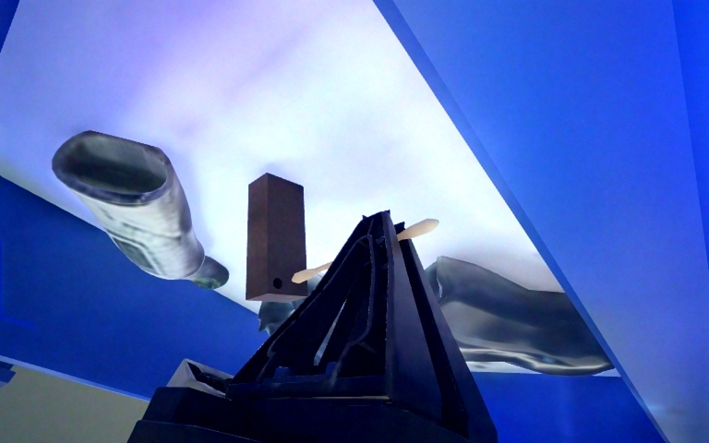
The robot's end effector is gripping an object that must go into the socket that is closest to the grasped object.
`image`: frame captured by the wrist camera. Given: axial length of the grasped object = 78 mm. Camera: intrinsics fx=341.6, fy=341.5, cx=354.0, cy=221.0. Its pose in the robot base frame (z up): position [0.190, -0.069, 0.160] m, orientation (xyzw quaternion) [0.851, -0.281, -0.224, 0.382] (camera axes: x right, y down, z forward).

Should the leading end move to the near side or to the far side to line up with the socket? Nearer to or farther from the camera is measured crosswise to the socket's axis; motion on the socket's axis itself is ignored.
Far side
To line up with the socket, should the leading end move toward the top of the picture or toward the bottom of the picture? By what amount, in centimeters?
Up, 0.07 cm
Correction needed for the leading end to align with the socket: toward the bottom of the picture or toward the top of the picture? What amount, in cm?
Up, 0.07 cm
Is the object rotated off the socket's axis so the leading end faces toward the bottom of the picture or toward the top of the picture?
Down
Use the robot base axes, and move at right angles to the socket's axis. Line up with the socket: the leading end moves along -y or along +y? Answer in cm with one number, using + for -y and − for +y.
+0.11
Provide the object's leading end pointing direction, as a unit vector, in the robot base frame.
[-1.00, 0.00, 0.06]
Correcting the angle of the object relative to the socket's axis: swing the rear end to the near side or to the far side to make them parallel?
Near side
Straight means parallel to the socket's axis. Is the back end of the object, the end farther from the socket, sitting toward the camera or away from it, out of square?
Away from it
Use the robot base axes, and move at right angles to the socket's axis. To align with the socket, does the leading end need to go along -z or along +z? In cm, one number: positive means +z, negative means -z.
-0.19
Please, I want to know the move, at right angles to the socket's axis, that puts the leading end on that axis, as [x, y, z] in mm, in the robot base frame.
[0.0, -1.1, -1.9]
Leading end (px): (292, 280)
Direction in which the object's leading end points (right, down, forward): [-0.75, 0.36, 0.56]
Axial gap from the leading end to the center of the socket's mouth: 1.41 cm
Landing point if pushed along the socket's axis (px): (275, 285)
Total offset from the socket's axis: 0.22 cm
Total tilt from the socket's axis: 3.5 degrees
